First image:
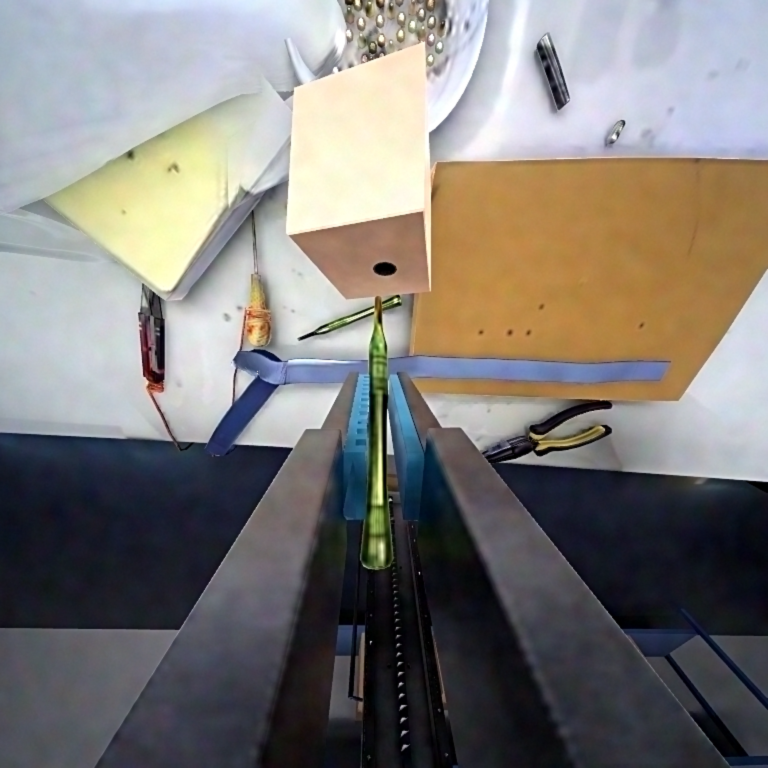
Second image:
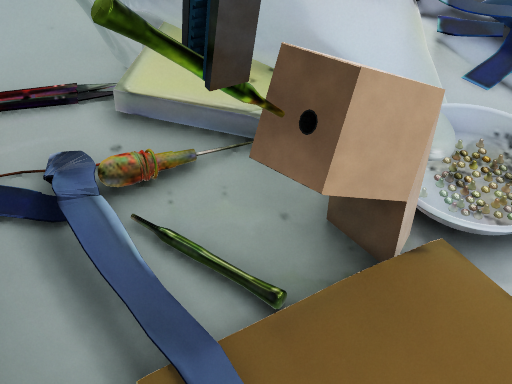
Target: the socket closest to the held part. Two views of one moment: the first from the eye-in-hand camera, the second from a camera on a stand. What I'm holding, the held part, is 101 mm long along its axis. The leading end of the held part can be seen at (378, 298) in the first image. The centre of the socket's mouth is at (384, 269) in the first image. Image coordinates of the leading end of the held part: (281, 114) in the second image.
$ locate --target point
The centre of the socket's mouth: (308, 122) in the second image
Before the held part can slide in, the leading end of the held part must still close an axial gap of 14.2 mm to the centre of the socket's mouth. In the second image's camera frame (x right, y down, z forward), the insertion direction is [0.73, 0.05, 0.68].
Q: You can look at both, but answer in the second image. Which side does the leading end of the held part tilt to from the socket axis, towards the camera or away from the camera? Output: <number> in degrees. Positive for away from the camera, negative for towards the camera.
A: 7

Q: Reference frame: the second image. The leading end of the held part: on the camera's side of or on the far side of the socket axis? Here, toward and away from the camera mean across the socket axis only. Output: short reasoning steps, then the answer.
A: The second image: leading end at (281, 114), socket at (308, 122)
The first image: leading end at (378, 298), socket at (384, 269)
Let g be the gap along the axis, d the offset away from the second image's camera, and s the offset downward in the second image
s ≈ -1.4 mm
In the second image it looks 11.6 mm out along the axis: 0.69 g + 0.72 d = 11.6
In the first image it looks -2.8 mm across the axis (right is positive): -0.92 d + 0.39 s = -2.8
Solving: g = 14.3 mm, d = 2.4 mm
So: Far side

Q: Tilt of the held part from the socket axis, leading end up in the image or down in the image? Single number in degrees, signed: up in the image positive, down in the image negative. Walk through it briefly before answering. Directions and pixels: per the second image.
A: Leading end at (281, 114)
50 mm back along its center line: (205, 69)
If it were straight, that would be at (187, 96)
The difference has a component of 30.2 px up in the image
At about 2.71 px/mm, that's 30.2 / 2.71 = 11.1 mm
Its tail end leans asin(11.1 / 50) = 13° that way, so its leading end points down in the image
So: -13
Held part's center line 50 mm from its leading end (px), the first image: (377, 404)
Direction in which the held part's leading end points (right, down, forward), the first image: [0.00, -0.95, 0.33]
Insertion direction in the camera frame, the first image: [0.02, -1.00, 0.08]
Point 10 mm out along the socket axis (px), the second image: (292, 119)
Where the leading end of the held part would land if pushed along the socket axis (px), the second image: (304, 118)
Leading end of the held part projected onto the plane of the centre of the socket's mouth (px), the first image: (378, 268)
